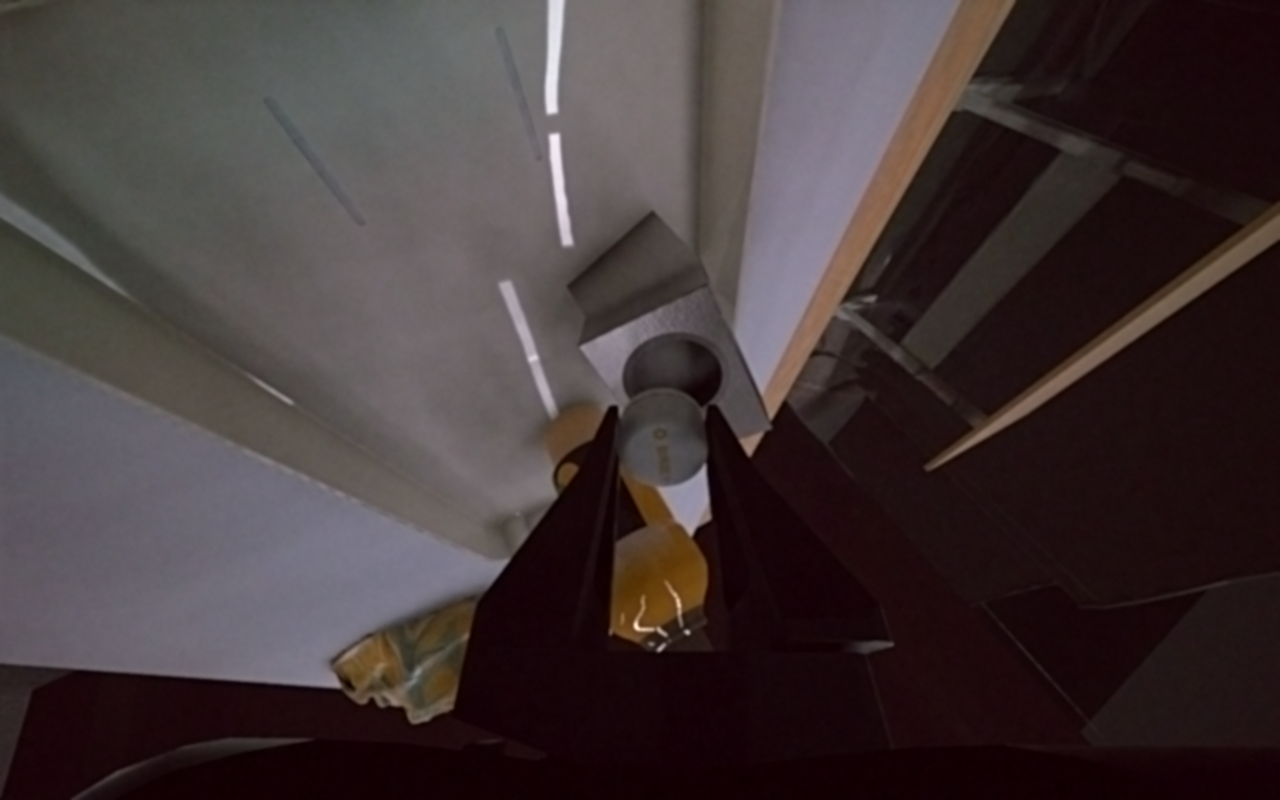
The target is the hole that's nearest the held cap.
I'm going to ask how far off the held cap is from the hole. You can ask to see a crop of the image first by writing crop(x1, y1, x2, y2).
crop(520, 290, 750, 520)
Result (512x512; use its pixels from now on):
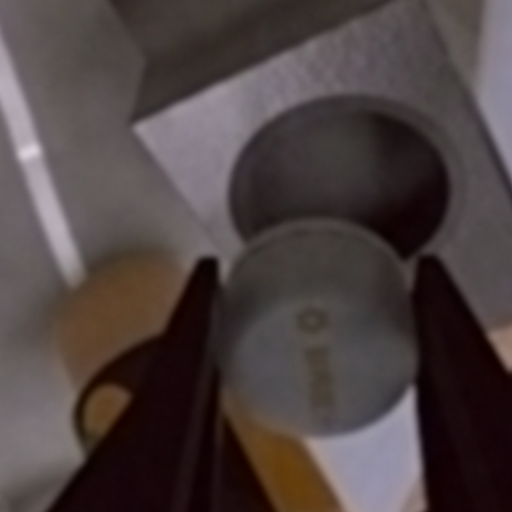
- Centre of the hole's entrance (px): x=346, y=199
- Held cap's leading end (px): x=315, y=296
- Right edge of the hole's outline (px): x=451, y=194
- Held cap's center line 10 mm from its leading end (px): x=317, y=333
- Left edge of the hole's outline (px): x=243, y=205
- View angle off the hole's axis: 36°
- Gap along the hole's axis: 16.4 mm
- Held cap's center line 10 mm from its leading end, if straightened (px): x=316, y=337
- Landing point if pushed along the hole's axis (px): x=313, y=236
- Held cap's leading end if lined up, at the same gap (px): x=351, y=258
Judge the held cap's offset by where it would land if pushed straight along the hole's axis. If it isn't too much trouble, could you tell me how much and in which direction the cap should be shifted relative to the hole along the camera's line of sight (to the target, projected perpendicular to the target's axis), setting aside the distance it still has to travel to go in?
7.8 mm toward the camera
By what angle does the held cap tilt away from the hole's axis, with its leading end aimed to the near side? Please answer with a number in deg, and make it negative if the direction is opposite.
-6
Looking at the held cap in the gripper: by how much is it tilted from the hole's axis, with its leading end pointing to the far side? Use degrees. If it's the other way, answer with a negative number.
6
